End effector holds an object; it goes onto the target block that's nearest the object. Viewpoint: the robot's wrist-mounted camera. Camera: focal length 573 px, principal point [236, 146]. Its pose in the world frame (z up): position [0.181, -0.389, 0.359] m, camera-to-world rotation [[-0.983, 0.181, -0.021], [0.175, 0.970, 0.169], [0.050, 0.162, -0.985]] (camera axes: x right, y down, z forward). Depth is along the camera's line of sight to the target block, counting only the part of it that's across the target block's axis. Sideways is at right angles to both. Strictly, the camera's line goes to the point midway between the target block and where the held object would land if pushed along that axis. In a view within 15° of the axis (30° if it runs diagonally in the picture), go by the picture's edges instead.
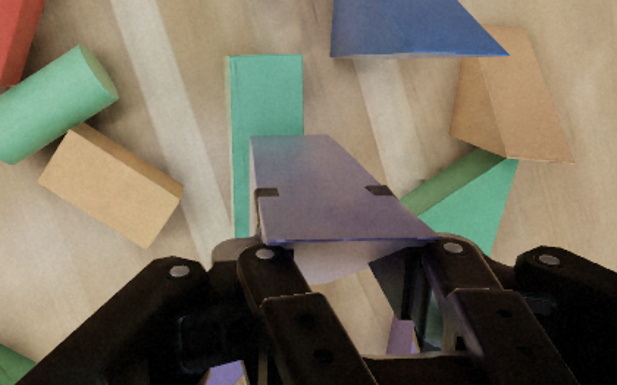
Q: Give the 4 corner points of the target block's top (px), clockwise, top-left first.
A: [228, 54], [303, 52], [306, 338], [236, 342]
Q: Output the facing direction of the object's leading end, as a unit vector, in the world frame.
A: [-0.01, -0.01, -1.00]
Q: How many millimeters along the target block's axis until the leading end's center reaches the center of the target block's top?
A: Can't tell exactly from this far: roughly 10 to 41 mm. A closer look would settle it.
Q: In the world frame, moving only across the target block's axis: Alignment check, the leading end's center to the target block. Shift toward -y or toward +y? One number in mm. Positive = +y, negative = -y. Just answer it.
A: 0
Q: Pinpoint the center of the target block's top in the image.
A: [269, 203]
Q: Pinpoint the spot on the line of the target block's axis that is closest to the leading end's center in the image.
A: [272, 212]
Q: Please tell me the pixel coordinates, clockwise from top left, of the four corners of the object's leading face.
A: [249, 134], [327, 133], [324, 283], [249, 284]
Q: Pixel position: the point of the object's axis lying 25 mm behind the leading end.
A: [294, 226]
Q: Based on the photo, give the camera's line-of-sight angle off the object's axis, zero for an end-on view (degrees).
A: 18
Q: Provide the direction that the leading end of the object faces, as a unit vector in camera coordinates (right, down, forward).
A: [-0.04, -0.17, 0.98]
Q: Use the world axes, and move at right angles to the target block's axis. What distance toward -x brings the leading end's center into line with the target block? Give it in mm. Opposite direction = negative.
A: -7
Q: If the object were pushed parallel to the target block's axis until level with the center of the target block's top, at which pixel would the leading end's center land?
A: [283, 201]
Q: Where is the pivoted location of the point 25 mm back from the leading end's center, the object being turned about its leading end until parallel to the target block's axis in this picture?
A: [295, 226]
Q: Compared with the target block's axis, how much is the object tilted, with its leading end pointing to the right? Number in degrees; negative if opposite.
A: +1
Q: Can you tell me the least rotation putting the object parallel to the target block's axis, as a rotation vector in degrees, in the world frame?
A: [0, -1, 0]
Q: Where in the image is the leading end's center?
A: [287, 210]
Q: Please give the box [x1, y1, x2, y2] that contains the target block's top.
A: [228, 52, 306, 342]
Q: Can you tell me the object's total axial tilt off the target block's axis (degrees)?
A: 1
